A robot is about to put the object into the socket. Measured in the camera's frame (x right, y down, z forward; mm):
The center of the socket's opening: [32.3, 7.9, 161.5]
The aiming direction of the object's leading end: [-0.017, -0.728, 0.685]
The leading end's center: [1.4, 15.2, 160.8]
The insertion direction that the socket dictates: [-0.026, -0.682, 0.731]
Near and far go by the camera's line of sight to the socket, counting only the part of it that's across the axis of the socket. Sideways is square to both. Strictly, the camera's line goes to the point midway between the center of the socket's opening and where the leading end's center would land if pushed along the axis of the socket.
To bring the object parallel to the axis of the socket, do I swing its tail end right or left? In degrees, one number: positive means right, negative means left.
1

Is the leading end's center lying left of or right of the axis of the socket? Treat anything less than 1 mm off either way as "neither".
Left

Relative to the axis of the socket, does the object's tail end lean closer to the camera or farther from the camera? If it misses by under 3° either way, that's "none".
Farther
